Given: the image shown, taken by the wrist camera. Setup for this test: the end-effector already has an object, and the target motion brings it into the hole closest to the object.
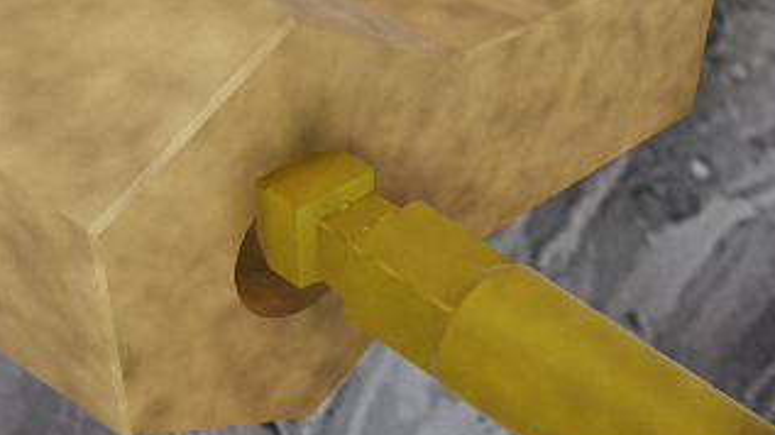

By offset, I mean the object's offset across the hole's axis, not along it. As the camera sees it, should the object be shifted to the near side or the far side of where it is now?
the far side
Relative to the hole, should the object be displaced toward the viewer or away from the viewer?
Away from the viewer
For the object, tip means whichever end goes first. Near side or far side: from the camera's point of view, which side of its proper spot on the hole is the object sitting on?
Near side
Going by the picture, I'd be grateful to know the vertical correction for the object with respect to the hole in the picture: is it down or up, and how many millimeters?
Down, 2.6 mm
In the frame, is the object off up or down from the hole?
up
